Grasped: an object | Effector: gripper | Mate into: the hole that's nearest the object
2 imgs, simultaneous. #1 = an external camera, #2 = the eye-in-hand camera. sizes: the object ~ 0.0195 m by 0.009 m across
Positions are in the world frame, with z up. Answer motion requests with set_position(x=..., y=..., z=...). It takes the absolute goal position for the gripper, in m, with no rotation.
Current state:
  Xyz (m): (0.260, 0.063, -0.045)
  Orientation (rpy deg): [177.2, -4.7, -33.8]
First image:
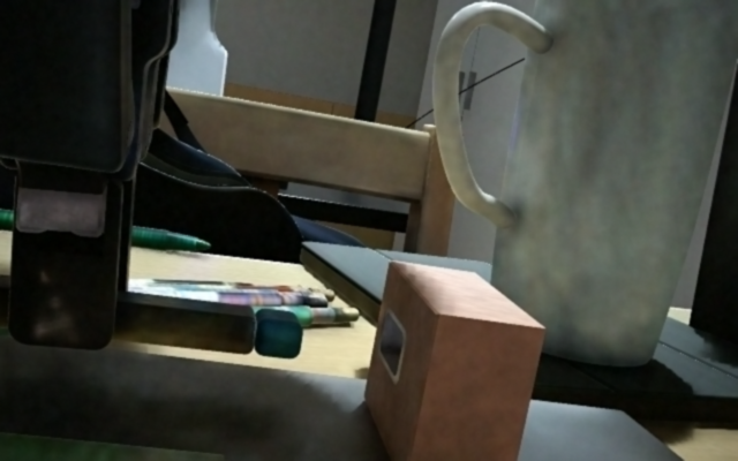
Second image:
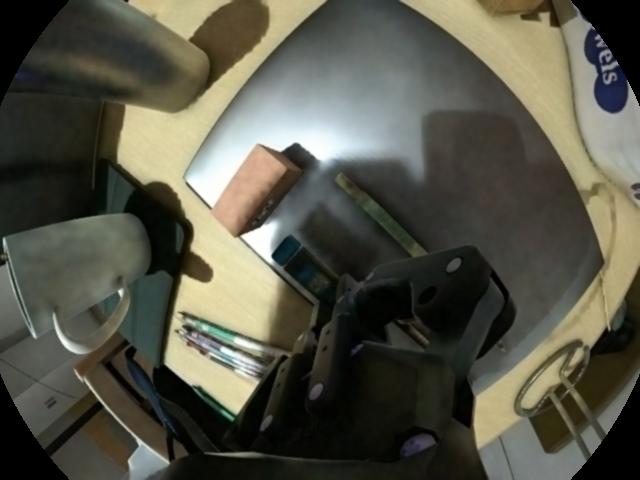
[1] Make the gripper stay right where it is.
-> set_position(x=0.260, y=0.063, z=-0.045)
